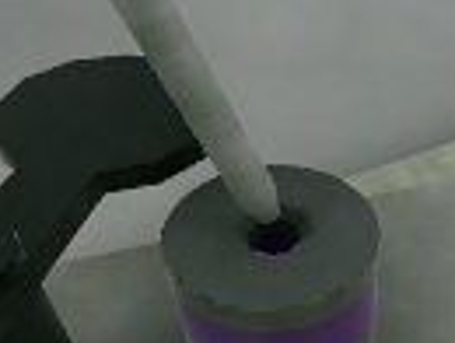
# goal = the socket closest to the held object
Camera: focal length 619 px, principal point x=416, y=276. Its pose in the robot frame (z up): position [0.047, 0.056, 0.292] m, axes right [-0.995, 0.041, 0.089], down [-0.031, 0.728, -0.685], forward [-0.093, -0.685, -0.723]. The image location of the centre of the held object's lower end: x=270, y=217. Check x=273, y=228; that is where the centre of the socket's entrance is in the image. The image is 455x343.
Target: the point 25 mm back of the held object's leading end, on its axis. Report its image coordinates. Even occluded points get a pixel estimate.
x=161, y=33
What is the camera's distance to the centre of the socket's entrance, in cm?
8.3 cm
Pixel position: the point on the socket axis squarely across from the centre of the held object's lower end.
x=272, y=215
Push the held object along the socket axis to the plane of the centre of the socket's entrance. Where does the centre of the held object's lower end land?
x=271, y=230
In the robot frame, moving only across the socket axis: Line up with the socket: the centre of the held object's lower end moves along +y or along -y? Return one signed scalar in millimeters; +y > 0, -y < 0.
-1
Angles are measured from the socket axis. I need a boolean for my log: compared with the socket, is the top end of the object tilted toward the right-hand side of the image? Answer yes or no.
no
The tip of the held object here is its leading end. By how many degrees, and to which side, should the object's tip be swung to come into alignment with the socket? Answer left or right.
20 degrees, left
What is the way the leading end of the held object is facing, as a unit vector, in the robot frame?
[-0.35, 0.01, -0.94]
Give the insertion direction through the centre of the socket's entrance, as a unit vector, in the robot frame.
[0.00, 0.00, -1.00]
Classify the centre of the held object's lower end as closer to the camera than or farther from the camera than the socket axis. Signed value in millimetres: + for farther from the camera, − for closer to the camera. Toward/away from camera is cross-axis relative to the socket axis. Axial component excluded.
0
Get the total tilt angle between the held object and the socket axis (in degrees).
21 degrees
